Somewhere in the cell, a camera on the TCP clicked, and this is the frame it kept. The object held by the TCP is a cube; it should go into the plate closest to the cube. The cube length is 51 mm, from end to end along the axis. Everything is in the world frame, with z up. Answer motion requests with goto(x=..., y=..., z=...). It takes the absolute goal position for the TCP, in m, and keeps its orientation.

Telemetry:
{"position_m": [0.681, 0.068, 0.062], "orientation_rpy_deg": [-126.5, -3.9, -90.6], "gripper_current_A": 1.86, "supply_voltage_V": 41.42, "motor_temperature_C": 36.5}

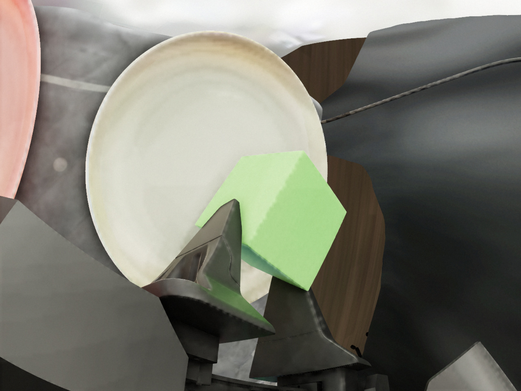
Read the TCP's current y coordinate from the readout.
0.068
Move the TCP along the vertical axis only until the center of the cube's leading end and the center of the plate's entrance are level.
goto(x=0.681, y=0.068, z=0.049)
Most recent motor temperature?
36.5 C
